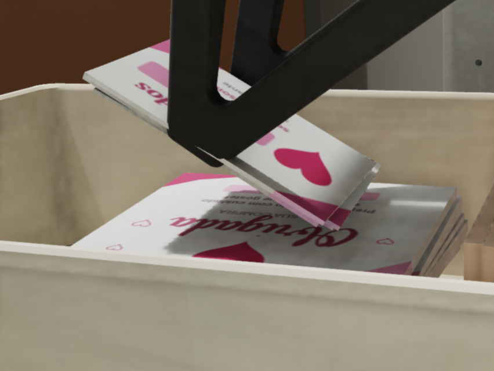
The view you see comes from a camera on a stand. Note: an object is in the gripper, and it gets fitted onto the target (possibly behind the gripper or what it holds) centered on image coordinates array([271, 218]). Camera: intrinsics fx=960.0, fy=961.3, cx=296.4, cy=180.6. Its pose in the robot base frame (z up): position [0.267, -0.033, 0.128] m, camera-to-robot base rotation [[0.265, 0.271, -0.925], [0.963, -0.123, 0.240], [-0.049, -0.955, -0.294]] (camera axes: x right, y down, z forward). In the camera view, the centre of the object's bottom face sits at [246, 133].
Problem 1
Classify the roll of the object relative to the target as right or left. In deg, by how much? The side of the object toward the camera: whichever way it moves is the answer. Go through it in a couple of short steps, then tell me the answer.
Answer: Across its bottom, its midline runs from [135, 64] to [361, 204]
Matched to the target, that would run from [135, 64] to [360, 204]
So it's rolled about 0°
Answer: 0°

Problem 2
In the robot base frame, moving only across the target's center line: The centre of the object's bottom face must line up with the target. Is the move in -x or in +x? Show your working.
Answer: Move right ≈ 5.0 mm, along [0.21, 0.98, 0.00]
Move away from the camera ≈ -3.0 mm, along [-0.98, 0.21, 0.00]
x: 5.0 × 0.21 + -3.0 × -0.98 = 4.0 mm
Answer: +x

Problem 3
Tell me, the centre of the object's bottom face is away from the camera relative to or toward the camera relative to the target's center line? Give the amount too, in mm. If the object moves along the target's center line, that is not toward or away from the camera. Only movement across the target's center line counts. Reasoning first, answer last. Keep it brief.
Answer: Bottom at [246, 133], target at [271, 218]
Gap along the axis ≈ 21.8 mm
Pushed straight on, it lands at [251, 215]
Its miss has a component of 3.8 px away from the camera
Scale that way ≈ 1.28 px/mm
Offset = 3.8 / 1.28 = 3.0 mm
Answer: away, 3.0 mm

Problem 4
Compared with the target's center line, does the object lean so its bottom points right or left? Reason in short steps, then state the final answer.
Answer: Bottom at [246, 133]
10 mm back along its center line: [262, 100]
If it were straight, that would be at [243, 94]
The difference has a component of 18.6 px right
At about 4.06 px/mm, that's 18.6 / 4.06 = 4.6 mm
Its rear end leans asin(4.6 / 10) = 27° that way, so its bottom points left
Answer: left

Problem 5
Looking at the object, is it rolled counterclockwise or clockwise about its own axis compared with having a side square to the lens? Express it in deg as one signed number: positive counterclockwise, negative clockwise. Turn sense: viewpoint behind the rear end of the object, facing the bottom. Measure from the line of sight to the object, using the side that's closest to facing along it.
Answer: -13

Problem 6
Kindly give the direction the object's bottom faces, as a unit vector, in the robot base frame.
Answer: [-0.30, -0.41, -0.87]

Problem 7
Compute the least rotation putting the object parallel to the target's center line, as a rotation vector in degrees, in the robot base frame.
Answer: [24, -18, 0]

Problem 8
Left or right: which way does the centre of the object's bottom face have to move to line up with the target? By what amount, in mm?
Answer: right, 5.0 mm

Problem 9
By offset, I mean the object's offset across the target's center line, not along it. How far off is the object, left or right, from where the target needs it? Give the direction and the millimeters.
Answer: 5.0 mm left

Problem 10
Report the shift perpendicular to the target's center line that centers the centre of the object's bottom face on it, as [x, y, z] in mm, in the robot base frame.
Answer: [4.0, 4.2, 0.0]

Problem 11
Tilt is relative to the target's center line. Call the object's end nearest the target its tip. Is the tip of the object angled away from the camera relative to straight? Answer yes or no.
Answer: yes

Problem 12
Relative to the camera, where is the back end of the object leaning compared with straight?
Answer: Toward the camera
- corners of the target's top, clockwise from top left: [54, 255], [184, 170], [458, 185], [397, 287]
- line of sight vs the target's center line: 71°
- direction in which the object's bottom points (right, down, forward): [-0.43, 0.80, 0.43]
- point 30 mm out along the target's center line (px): [264, 102]
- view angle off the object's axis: 66°
